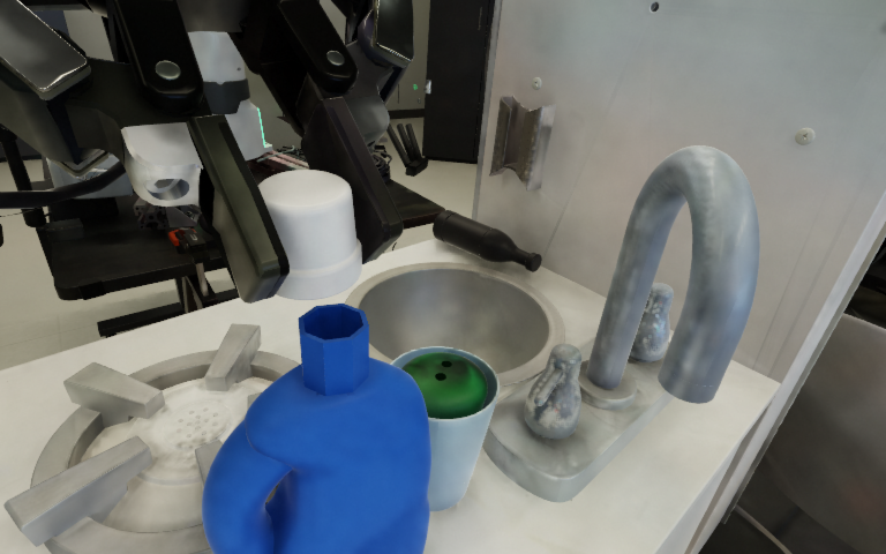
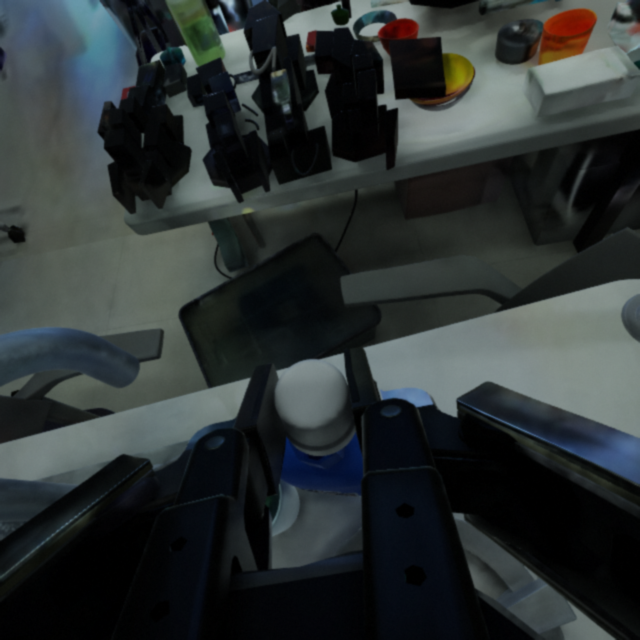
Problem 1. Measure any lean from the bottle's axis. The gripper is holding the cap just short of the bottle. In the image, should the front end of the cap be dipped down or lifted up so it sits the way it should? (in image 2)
up

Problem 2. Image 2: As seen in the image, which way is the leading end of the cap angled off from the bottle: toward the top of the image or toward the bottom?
bottom

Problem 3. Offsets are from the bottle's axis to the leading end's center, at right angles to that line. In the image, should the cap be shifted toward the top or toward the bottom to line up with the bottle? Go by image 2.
Toward the bottom

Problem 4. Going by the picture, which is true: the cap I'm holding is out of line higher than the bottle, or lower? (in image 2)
higher

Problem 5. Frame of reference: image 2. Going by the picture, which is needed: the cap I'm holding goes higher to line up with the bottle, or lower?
lower

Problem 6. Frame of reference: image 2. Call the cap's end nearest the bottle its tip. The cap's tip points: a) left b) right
a

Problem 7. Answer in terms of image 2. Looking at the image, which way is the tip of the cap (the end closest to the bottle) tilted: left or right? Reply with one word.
left

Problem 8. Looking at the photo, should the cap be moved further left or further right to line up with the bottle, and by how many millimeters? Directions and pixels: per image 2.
Further left, 6 mm

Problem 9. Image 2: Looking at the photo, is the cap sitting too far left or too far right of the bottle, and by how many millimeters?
Too far right, 6 mm
